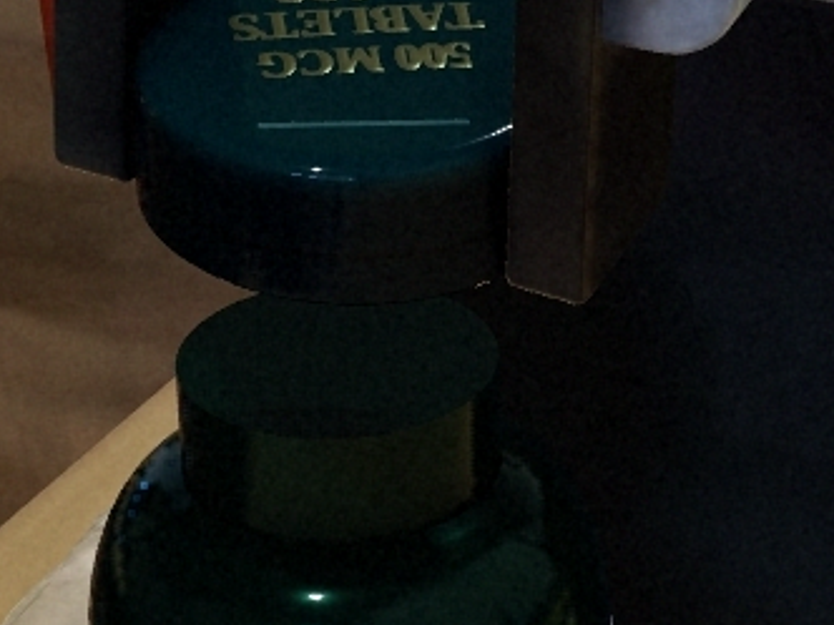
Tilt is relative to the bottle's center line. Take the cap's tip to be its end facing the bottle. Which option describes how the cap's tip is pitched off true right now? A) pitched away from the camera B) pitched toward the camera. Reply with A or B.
A
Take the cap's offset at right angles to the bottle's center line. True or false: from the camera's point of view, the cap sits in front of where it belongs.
True
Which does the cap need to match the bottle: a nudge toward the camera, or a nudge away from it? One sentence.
It needs a nudge away from the camera.
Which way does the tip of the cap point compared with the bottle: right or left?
Left
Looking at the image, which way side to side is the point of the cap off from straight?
Left
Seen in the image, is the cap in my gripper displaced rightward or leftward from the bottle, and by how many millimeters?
Rightward, 2.7 mm
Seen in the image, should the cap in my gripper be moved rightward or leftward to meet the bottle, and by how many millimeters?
Leftward, 2.7 mm
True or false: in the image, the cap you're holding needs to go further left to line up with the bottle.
True
